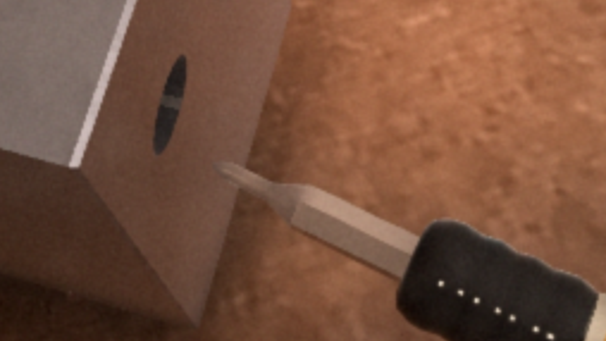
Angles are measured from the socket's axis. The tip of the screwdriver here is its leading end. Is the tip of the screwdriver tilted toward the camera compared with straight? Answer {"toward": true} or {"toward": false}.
{"toward": false}
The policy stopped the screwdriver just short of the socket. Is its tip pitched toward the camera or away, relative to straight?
Its tip is pitched away from the camera.
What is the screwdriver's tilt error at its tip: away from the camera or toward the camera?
The tip is off by 3° away from the camera.
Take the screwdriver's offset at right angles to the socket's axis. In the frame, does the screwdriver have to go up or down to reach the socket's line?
It has to go up in the frame.
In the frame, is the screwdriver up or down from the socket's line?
It's down from the line in the frame.
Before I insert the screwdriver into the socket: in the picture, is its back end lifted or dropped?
Dropped
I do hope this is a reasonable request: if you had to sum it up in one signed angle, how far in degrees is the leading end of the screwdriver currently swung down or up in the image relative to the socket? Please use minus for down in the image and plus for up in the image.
+11°
